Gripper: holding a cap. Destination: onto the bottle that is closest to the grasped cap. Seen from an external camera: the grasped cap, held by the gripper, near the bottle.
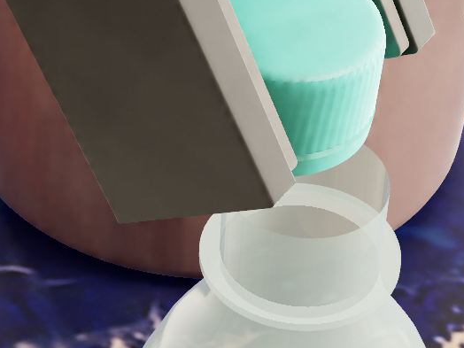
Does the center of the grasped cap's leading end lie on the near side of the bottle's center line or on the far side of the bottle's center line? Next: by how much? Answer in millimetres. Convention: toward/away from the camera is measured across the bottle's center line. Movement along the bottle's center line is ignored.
1.0 mm to the far side

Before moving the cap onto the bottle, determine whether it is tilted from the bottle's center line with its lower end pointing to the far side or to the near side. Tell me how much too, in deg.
2.1 degrees to the near side

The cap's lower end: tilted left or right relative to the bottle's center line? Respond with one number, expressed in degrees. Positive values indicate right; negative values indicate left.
-5.0

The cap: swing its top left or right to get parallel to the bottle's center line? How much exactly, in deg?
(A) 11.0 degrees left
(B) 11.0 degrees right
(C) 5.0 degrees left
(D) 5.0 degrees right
C

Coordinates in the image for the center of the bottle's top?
(300, 248)

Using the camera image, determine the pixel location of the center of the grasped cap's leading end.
(260, 104)

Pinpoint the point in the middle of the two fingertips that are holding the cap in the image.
(279, 119)

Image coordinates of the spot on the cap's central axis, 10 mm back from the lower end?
(269, 50)

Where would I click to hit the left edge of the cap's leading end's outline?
(148, 87)

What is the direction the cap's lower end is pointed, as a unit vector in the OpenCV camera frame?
[-0.14, 0.75, 0.65]

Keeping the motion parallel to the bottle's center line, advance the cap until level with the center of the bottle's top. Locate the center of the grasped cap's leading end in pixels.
(251, 240)

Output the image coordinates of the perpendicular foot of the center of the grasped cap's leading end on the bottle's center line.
(312, 112)

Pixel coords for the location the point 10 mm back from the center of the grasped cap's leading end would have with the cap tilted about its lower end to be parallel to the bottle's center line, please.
(263, 51)
